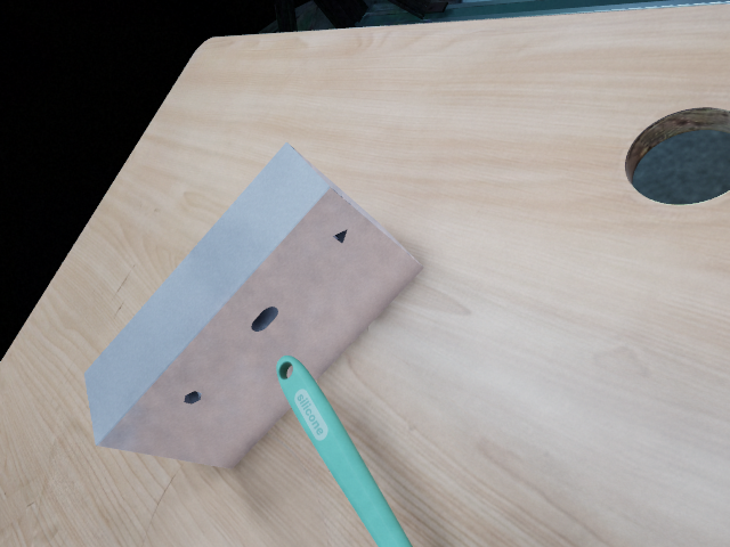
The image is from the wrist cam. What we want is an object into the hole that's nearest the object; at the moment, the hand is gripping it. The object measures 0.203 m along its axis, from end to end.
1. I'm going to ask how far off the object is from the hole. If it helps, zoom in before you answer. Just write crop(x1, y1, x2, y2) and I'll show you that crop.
crop(180, 290, 360, 470)
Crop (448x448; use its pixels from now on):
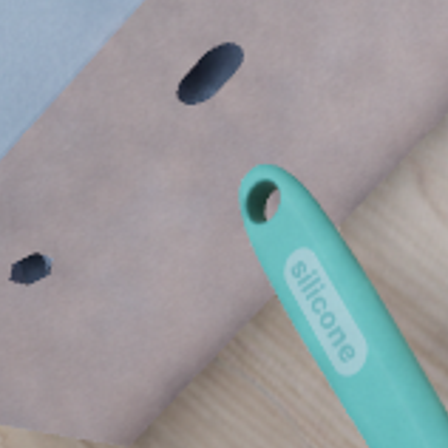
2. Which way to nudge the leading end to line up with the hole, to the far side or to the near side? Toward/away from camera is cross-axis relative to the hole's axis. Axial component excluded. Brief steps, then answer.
Leading end at [253, 172], hole at [210, 74]
Gap along the axis ≈ 28.5 mm
Pushed straight in, it lands at [198, 73]
Its miss has a component of 6.6 px to the near side
Scale that way ≈ 3.65 px/mm
Offset = 6.6 / 3.65 = 1.8 mm
Final answer: Far side
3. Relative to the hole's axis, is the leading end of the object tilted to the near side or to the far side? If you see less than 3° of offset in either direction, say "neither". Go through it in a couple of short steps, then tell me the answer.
Leading end at [253, 172]
50 mm back along its center line: [391, 400]
If it were straight, that would be at [374, 393]
The difference has a component of 16.6 px to the far side
At about 3.29 px/mm, that's 16.6 / 3.29 = 5.0 mm
Its back end leans asin(5.0 / 50) = 6° that way, so its leading end points to the near side
Final answer: Near side
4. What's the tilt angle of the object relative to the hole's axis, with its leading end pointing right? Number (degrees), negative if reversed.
-2
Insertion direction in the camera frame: [-0.48, -0.56, 0.68]
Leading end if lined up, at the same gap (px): [265, 172]
